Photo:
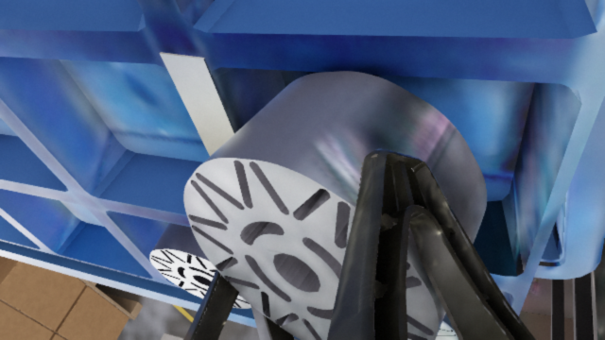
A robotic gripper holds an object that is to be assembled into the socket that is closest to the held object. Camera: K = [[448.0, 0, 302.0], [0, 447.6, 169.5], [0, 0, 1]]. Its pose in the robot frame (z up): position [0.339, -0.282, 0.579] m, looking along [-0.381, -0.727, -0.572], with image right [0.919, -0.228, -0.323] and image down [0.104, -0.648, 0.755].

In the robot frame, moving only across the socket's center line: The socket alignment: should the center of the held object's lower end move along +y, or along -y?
-y
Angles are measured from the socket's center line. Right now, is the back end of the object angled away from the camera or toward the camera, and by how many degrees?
Toward the camera, 7 degrees
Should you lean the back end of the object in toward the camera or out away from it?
away
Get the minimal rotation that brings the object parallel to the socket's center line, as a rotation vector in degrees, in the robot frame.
[10, 10, 0]
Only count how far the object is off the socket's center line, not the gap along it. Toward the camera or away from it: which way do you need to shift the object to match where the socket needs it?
Away
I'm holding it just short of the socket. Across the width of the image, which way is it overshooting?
To the left.
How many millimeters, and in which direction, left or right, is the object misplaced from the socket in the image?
6.1 mm, left
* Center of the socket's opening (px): (380, 184)
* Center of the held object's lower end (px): (363, 177)
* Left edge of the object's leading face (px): (264, 130)
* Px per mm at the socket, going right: 2.8
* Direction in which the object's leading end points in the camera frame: [0.51, -0.60, 0.61]
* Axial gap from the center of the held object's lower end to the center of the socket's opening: 13.1 mm
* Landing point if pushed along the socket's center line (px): (372, 147)
